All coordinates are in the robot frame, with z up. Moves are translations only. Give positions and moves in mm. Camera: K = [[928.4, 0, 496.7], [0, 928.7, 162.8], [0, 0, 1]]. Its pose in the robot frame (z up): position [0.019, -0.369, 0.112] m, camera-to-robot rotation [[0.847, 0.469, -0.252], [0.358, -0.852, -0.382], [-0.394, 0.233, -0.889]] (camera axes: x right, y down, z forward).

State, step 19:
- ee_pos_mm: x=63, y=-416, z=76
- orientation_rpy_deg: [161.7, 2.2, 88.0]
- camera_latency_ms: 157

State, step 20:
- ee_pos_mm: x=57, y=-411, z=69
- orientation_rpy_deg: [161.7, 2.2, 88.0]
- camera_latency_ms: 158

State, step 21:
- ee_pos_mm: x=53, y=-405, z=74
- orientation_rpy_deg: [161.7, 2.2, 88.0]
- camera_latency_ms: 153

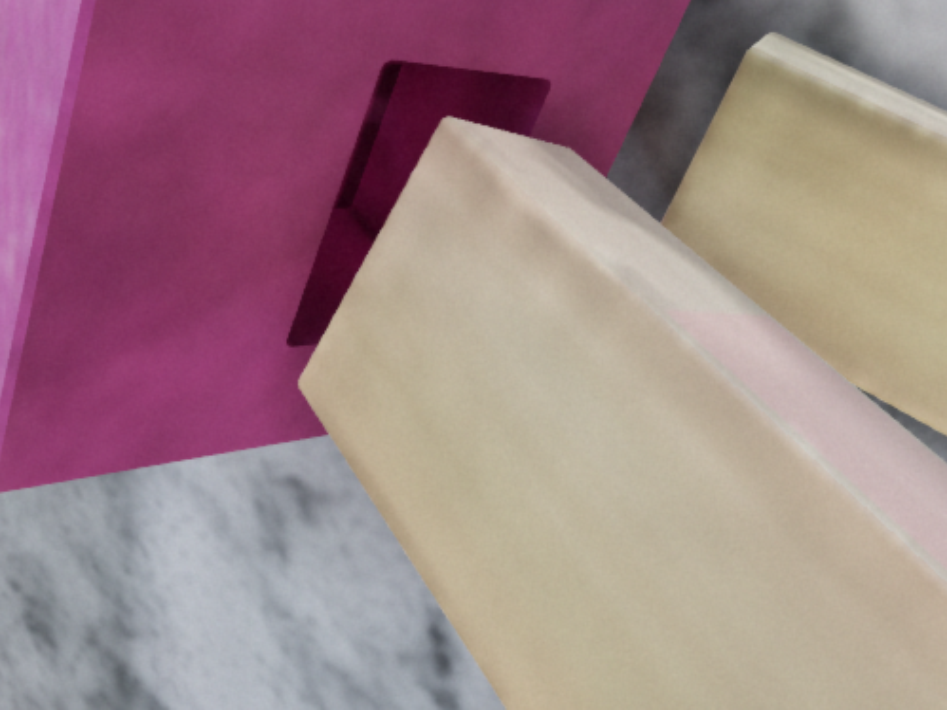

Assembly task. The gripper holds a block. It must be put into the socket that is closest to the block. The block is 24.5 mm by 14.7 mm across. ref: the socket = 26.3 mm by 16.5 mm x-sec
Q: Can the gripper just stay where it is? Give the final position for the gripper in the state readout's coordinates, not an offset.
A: x=53, y=-405, z=74

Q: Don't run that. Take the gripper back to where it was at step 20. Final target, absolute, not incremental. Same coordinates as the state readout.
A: x=57, y=-411, z=69
